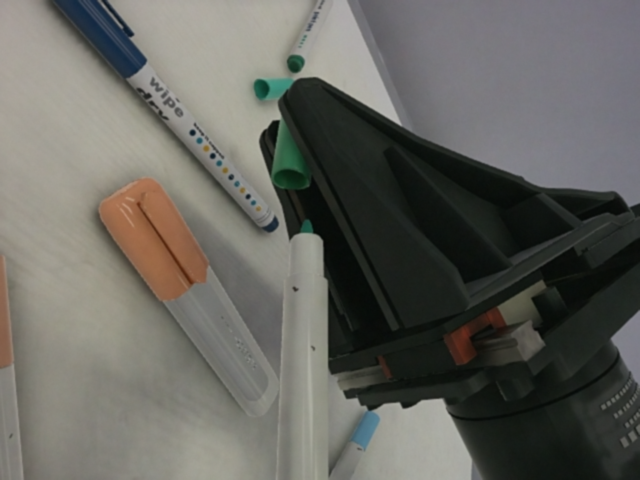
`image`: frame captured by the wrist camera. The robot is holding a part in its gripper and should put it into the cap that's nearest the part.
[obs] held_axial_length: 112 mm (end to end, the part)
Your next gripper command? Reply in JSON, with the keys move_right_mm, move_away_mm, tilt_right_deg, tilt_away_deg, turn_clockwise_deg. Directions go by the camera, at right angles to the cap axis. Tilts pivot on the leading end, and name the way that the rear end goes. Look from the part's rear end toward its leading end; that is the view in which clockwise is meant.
{"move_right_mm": -6.3, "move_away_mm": -1.5, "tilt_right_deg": -5, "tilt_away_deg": -3, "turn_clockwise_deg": 0}
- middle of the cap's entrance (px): [290, 179]
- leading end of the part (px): [307, 219]
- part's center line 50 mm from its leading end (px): [303, 403]
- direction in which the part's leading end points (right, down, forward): [0.00, -0.91, 0.41]
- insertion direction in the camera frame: [0.08, -0.89, 0.45]
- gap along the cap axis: 12 mm
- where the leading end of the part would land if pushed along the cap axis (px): [310, 185]
